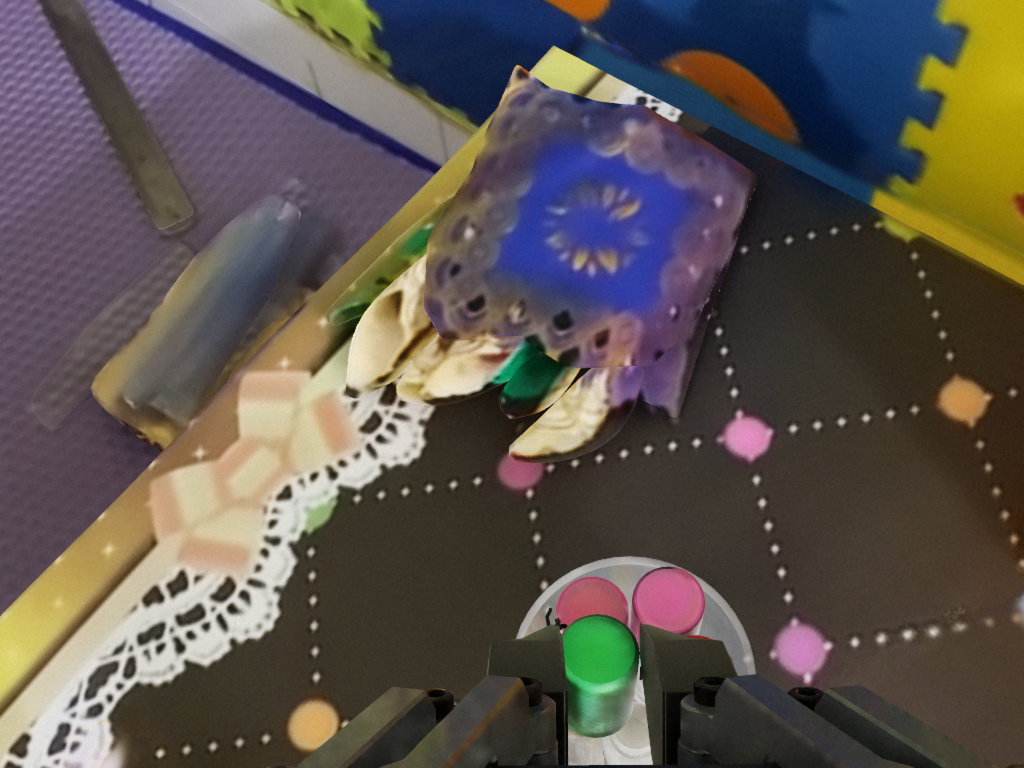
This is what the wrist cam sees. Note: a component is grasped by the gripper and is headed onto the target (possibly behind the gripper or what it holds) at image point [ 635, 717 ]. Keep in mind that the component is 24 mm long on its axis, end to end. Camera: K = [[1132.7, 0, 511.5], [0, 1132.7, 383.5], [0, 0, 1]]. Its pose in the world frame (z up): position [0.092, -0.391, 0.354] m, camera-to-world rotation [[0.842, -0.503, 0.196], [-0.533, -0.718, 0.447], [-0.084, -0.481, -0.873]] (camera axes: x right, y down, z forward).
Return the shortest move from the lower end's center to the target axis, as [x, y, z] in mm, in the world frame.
[7.5, -4.8, 0.0]
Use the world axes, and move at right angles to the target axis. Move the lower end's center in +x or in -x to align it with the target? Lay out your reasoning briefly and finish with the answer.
Move right ≈ 8.9 mm, along [0.84, -0.53, 0.00]
Move down in the image ≈ 0.0 mm, along [-0.53, -0.84, 0.00]
x: 8.9 × 0.84 + 0.0 × -0.53 = 7.5 mm
=> +x
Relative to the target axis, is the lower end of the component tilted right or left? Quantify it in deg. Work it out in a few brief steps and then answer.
Lower end at [594, 700]
20 mm back along its center line: [597, 657]
If it were straight, that would be at [592, 676]
The difference has a component of 5.7 px right
At about 5.09 px/mm, that's 5.7 / 5.09 = 1.1 mm
Its rear end leans asin(1.1 / 20) = 3° that way, so its lower end points left
=> Left, 3°
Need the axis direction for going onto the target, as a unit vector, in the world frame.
[0.00, 0.00, -1.00]
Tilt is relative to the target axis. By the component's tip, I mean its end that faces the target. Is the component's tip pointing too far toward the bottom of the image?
Yes
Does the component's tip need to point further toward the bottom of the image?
No
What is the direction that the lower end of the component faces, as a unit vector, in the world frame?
[-0.15, -0.13, -0.98]
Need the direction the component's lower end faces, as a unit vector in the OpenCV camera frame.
[0.03, 0.64, 0.77]
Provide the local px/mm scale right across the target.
4.5
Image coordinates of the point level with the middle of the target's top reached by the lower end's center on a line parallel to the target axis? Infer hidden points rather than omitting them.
[596, 718]
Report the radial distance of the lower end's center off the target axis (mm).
8.9 mm
